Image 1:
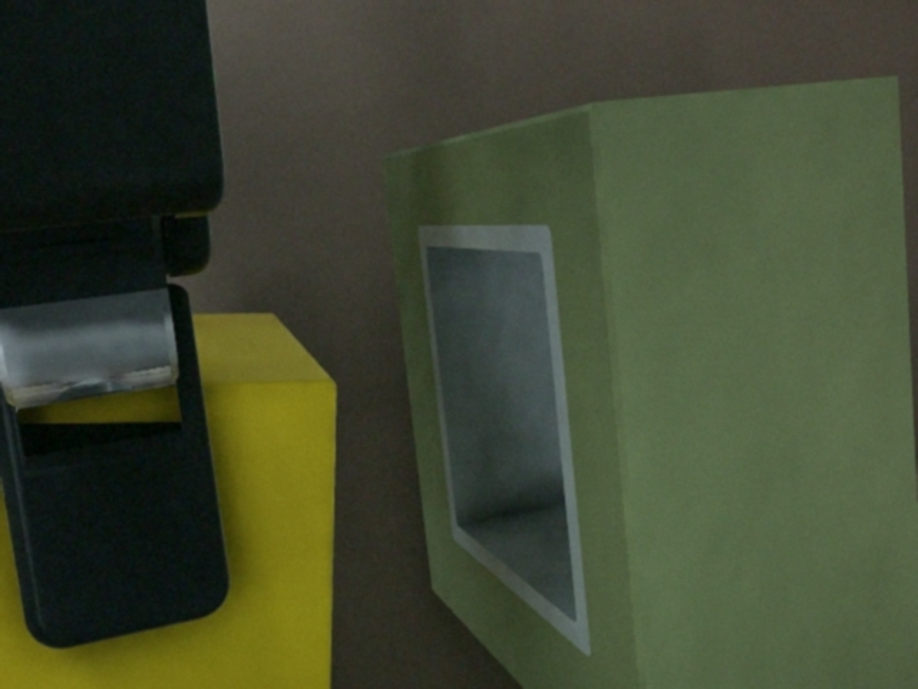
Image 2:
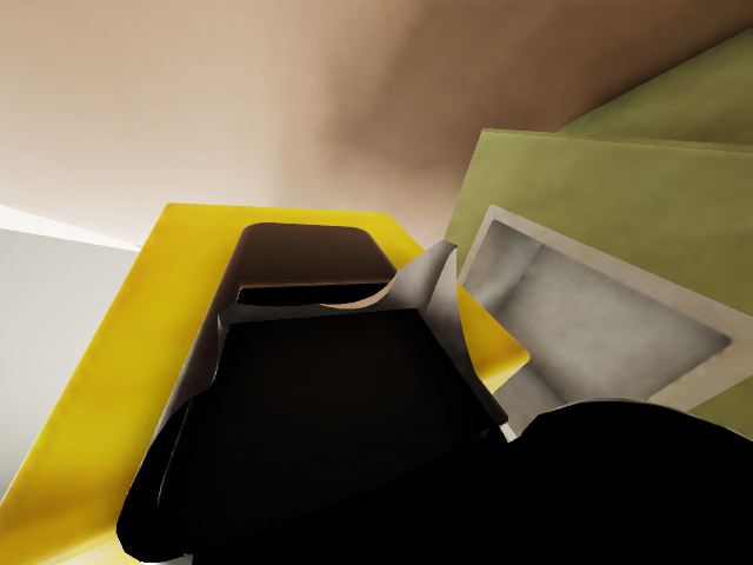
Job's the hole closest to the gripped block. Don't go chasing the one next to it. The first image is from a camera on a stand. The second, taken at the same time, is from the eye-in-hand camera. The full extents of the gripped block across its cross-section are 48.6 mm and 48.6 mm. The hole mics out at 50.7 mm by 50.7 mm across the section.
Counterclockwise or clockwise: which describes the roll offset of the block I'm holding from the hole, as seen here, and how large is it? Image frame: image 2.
Clockwise, 5°.
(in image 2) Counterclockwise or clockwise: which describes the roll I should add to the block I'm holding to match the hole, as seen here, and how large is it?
Counterclockwise, 5°.
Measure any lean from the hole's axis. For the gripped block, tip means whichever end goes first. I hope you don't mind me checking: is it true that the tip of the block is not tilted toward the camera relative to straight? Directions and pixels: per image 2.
Yes
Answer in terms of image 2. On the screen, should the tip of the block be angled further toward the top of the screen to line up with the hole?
No
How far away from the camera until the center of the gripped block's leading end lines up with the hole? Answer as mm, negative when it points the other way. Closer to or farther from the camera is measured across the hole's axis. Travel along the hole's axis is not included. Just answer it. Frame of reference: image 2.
-7.3
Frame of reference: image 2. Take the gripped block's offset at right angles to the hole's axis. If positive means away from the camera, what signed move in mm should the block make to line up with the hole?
-7.3 mm
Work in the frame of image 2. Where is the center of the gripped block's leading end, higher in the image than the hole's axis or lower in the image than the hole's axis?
higher
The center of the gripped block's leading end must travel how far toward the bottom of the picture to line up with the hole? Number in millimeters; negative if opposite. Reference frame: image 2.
4.4
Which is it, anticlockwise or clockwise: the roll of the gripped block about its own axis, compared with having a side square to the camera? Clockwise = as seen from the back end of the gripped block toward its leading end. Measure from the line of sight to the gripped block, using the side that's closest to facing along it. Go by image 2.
anticlockwise
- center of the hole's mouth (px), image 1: [492, 412]
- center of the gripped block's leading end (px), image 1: [299, 506]
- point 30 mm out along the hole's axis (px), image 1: [301, 446]
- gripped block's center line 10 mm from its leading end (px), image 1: [229, 511]
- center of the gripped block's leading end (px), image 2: [404, 331]
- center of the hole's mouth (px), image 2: [514, 333]
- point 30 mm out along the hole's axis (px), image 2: [426, 346]
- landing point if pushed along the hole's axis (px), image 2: [491, 321]
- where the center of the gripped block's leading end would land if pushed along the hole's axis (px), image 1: [504, 465]
